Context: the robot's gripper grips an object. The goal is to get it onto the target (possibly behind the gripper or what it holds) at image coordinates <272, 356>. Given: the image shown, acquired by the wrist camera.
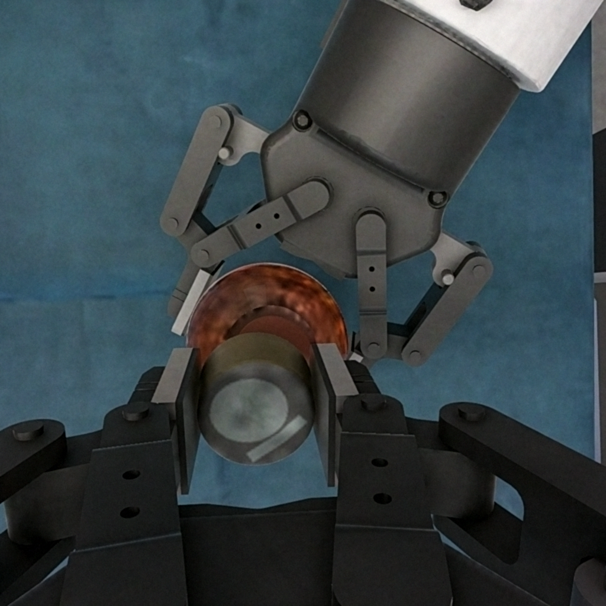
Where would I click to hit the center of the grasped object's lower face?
(256, 384)
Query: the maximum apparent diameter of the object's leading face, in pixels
112 px
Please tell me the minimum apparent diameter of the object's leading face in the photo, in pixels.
101 px
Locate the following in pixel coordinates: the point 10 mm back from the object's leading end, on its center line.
(256, 401)
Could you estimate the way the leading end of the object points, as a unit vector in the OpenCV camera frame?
[-0.09, -0.31, 0.95]
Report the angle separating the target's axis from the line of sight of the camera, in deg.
6 degrees
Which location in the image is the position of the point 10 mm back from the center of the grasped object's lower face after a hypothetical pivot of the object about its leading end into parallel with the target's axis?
(256, 389)
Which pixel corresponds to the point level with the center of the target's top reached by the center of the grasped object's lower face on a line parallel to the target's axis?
(255, 374)
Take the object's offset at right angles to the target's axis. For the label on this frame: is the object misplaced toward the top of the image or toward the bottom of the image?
Bottom
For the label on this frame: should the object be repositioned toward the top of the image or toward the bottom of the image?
Top
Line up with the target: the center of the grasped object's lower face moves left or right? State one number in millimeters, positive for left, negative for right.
-5.4
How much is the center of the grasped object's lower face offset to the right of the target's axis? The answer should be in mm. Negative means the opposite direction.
-5.4
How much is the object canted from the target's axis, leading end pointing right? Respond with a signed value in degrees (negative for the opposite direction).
0
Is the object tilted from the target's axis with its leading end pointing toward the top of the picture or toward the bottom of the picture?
up
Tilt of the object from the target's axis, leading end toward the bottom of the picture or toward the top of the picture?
up
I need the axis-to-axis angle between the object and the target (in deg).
18 degrees
